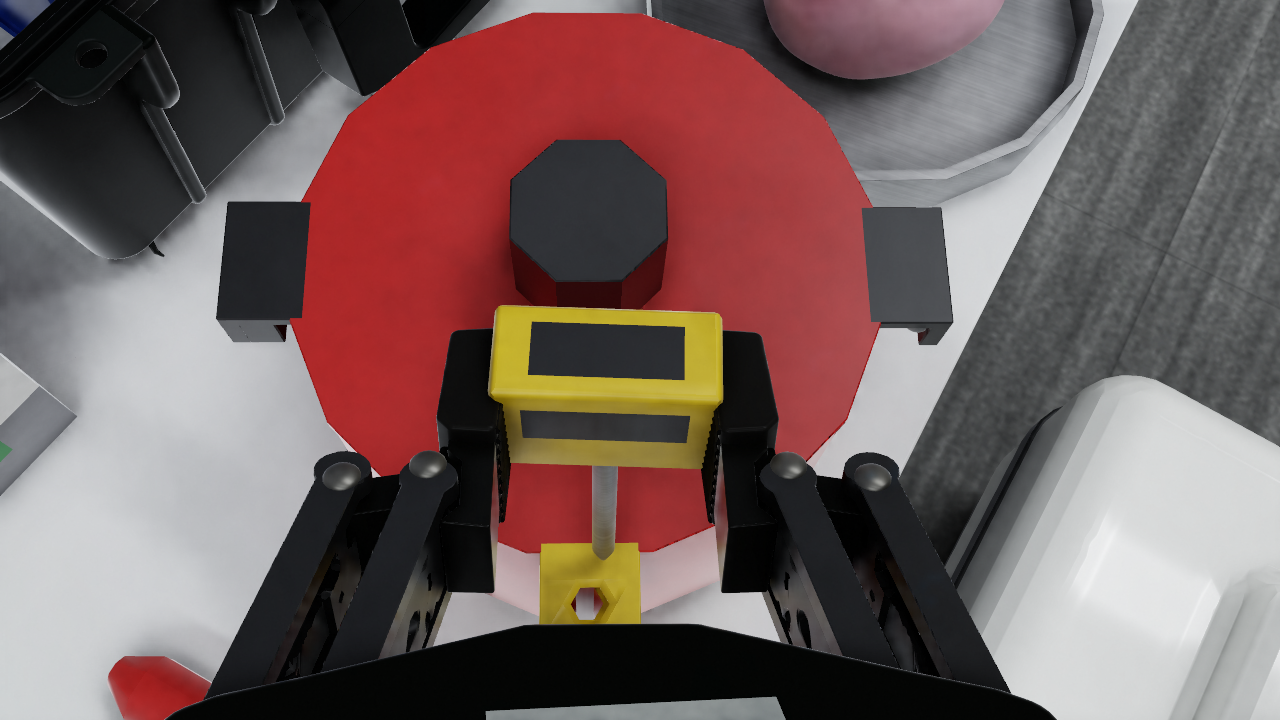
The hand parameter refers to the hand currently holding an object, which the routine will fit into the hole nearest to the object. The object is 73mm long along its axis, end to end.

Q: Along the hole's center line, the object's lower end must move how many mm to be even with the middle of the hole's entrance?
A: Can't tell exactly when looking along the axis: about 0 to 15 mm. A side view would help.
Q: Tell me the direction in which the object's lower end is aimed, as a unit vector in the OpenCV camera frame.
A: [-0.03, 0.50, 0.87]
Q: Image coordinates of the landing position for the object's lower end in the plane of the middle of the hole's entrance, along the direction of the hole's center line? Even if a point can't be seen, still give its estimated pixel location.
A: (603, 558)
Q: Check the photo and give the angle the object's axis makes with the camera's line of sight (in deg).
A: 21
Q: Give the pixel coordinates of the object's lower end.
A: (603, 557)
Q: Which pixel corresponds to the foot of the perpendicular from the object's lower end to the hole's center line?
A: (589, 601)
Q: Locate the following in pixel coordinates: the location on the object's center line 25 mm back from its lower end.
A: (604, 500)
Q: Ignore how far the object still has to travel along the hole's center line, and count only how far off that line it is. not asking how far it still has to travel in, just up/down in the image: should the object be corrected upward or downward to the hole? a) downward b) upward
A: a
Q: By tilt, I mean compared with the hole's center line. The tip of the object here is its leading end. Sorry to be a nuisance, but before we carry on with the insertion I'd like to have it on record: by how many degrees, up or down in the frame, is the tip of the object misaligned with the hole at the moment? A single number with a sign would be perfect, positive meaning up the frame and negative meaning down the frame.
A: -10°
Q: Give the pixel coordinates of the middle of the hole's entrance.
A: (589, 603)
